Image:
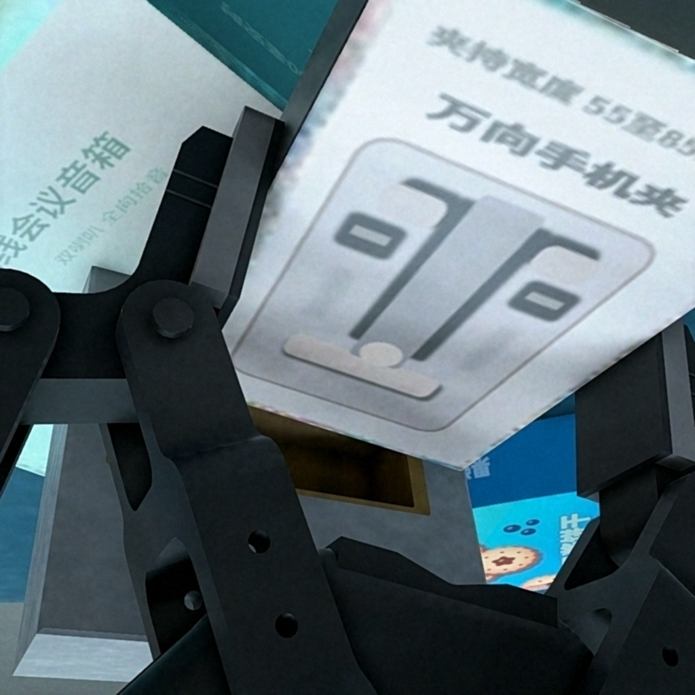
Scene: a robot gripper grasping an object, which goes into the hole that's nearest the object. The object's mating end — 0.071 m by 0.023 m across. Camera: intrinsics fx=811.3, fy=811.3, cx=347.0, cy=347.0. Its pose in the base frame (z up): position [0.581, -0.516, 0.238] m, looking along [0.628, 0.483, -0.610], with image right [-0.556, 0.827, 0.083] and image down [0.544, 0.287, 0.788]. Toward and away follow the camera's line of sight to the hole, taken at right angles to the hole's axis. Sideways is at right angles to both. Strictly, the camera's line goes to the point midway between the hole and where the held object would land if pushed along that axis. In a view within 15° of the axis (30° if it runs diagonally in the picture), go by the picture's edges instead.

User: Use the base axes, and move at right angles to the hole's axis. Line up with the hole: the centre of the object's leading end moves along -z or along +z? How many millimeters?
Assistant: 4 mm +z

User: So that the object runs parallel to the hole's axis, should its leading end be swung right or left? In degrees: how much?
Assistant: 0°

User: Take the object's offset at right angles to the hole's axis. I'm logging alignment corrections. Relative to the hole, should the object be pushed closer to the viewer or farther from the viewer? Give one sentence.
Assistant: It should be pushed closer to the viewer.

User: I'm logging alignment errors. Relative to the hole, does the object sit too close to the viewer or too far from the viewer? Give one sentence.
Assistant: It sits too far from the viewer.

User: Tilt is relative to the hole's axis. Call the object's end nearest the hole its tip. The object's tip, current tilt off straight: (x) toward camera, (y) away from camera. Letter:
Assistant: y

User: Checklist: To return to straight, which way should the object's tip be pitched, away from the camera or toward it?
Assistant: The tip should be pitched 10° toward the camera.

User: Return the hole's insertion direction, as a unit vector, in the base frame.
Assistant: [0.99, 0.12, 0.00]

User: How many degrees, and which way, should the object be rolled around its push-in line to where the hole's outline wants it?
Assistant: 10° counterclockwise.

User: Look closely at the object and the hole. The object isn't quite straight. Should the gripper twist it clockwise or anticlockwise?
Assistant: anticlockwise

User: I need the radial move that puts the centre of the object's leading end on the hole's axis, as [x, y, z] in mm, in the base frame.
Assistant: [0.4, -3.4, 4.2]

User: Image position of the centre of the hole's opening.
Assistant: (280, 441)

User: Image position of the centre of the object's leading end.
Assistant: (328, 385)

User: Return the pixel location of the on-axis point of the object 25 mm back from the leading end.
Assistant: (371, 331)

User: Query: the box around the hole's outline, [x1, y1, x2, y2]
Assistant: [127, 369, 414, 508]

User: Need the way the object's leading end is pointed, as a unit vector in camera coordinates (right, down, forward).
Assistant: [-0.37, 0.48, 0.80]

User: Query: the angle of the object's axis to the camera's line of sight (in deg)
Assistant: 34

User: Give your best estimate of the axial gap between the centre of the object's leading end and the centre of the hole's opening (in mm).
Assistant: 20

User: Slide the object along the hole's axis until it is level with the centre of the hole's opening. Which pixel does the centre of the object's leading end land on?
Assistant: (292, 429)
